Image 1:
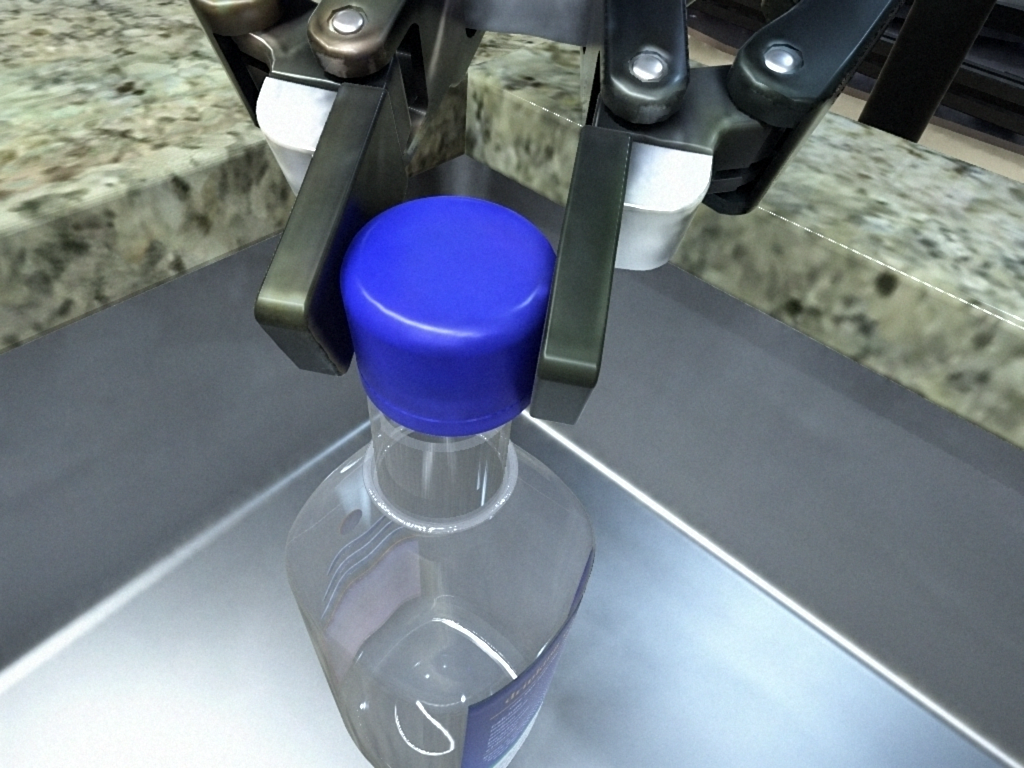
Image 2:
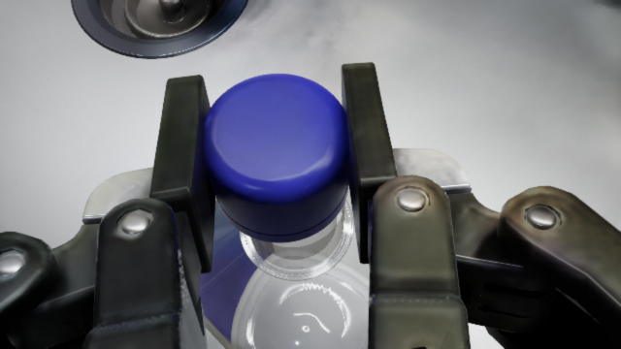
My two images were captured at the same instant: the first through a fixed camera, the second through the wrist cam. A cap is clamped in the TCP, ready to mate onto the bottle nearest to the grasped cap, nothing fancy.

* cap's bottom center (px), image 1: (453, 359)
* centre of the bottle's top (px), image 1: (441, 393)
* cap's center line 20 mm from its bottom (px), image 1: (452, 266)
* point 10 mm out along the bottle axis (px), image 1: (442, 351)
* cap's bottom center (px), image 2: (282, 181)
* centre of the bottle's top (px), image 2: (292, 196)
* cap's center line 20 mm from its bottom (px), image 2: (275, 133)
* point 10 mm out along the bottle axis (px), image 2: (289, 179)
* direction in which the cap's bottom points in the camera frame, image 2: [0.03, 0.49, 0.87]
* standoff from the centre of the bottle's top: 8.9 mm
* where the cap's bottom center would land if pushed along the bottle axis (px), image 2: (284, 196)
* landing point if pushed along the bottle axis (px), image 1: (451, 395)
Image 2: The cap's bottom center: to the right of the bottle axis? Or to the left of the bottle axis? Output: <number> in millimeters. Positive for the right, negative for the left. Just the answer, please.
-1.7
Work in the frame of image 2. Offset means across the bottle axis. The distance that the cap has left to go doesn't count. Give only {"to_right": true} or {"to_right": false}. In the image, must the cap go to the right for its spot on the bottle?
{"to_right": true}
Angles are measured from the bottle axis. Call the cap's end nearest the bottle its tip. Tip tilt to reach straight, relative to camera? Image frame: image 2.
6° away from the camera.
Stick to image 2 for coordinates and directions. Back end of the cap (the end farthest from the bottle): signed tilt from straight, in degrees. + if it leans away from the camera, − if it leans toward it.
6°
